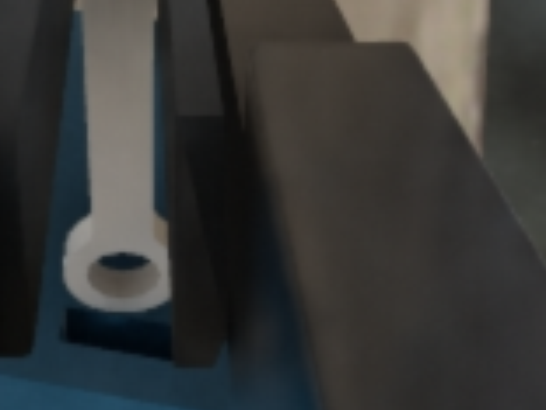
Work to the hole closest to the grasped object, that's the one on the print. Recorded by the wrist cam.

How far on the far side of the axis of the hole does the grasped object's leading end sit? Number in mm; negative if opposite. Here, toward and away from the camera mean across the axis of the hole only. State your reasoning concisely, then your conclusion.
Leading end at (124, 298), hole at (120, 333)
Gap along the axis ≈ 2.8 mm
Pushed straight in, it lands at (124, 311)
Its miss has a component of 22.1 px away from the camera
Scale that way ≈ 7.94 px/mm
Offset = 22.1 / 7.94 = 2.8 mm
Final answer: 2.8
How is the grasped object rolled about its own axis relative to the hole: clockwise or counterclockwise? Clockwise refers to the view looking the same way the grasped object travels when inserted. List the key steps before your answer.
Across its leading end, its midline runs from (90, 298) to (158, 297)
Matched to the hole, that would run from (91, 292) to (158, 303)
So it's rolled about 9° counterclockwise
Final answer: counterclockwise
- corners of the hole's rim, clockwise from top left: (65, 306), (182, 326), (178, 362), (57, 340)
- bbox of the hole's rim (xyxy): [57, 306, 182, 362]
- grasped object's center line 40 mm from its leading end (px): (117, 67)
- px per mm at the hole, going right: 7.8
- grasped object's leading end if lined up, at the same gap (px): (120, 320)
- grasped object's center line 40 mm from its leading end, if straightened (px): (124, 65)
